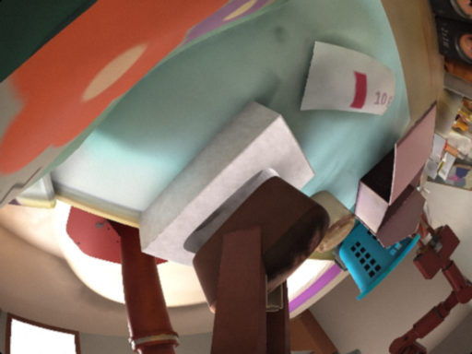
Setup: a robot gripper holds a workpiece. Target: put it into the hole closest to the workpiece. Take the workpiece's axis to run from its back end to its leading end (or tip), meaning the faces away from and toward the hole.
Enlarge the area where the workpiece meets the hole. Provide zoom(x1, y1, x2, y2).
zoom(140, 100, 370, 330)
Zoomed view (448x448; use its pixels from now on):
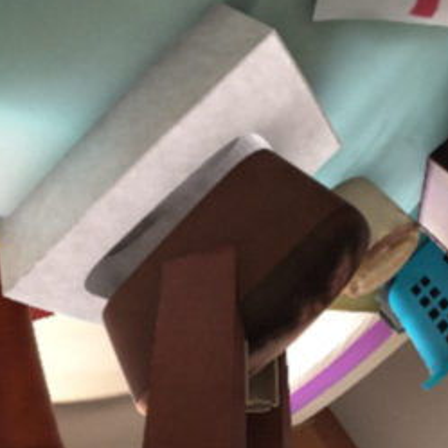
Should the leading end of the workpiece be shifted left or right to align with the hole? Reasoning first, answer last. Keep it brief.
Leading end at (197, 251), hole at (178, 227)
Gap along the axis ≈ 11.2 mm
Pushed straight in, it lands at (183, 228)
Its miss has a component of 3.4 px right
Scale that way ≈ 2.96 px/mm
Offset = 3.4 / 2.96 = 1.1 mm
Answer: Left
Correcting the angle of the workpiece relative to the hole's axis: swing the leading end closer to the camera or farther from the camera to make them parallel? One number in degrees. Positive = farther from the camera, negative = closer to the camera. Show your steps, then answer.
If it were straight, the workpiece would be seen about 55° from end-on
It's seen about 46° from end-on
Its back end leans 55 - 46 = 9° closer to the camera, so its leading end points farther from the camera
Answer: -9
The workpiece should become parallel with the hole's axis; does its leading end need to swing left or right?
Right
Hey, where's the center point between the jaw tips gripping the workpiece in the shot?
(223, 272)
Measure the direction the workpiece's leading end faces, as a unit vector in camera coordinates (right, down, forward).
[-0.41, -0.38, 0.83]
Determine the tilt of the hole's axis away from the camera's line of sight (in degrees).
51°
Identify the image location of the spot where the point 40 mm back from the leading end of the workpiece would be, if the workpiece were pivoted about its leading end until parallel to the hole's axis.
(260, 352)
